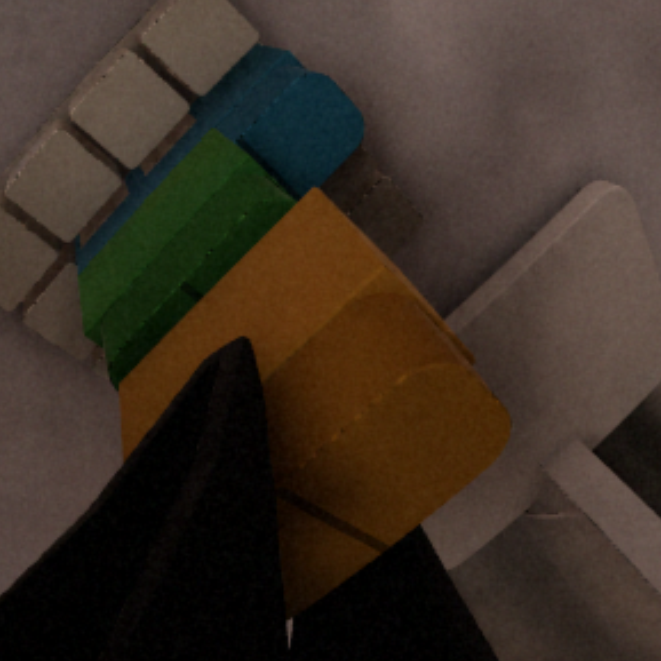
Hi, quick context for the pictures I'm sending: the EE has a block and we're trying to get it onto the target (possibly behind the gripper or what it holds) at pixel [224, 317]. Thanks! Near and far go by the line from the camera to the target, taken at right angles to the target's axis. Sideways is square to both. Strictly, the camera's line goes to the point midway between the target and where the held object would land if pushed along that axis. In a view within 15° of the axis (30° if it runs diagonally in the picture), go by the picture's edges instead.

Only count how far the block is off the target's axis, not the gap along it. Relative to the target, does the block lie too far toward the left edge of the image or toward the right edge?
It lies too far toward the right edge.
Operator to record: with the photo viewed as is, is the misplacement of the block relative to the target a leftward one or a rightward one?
Rightward
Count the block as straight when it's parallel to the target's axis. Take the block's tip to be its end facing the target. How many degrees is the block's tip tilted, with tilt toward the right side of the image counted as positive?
5.7°
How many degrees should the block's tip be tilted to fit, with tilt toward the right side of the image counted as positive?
-5.7°
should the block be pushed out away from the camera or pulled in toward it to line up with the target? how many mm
pulled in toward the camera, 2.7 mm
